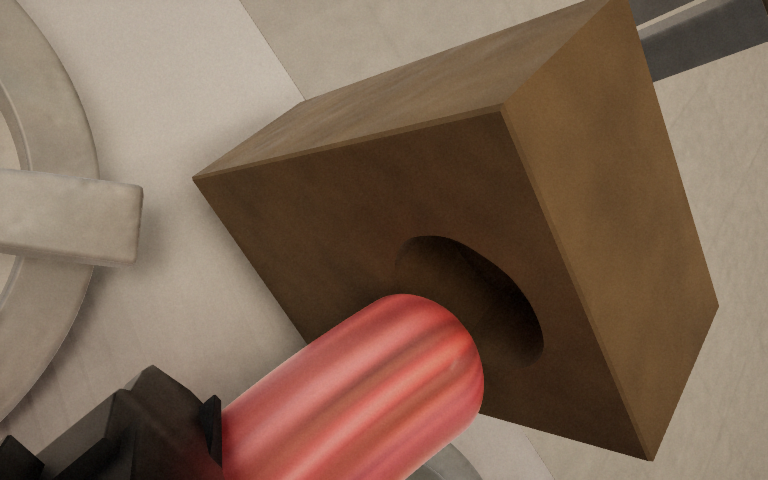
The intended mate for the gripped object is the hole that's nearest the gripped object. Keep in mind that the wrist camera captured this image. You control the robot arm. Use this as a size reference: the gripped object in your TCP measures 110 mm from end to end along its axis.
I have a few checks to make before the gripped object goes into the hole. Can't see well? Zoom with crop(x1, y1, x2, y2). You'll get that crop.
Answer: crop(250, 50, 670, 470)
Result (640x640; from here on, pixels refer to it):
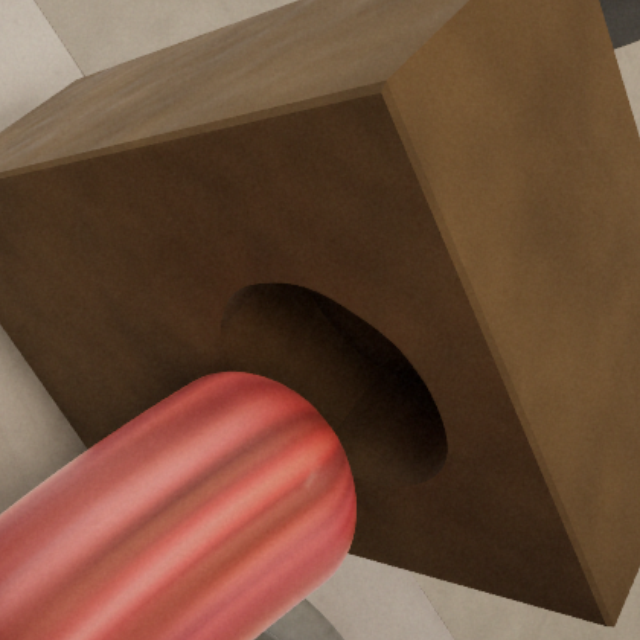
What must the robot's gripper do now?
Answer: Swing the gripped object's back end 4° to the right and 12° nearer to the camera, pivoting on its leading end. Shift the gripped object 0.16 cm nearer to the camera. Then guide it straight in.
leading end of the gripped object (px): [307, 410]
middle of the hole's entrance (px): [326, 388]
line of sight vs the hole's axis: 57°
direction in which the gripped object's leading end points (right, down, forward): [0.69, -0.65, 0.33]
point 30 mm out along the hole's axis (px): [167, 590]
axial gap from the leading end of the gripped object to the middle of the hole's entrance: 0.30 cm
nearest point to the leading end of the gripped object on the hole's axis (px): [313, 406]
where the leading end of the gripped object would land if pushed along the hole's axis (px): [321, 393]
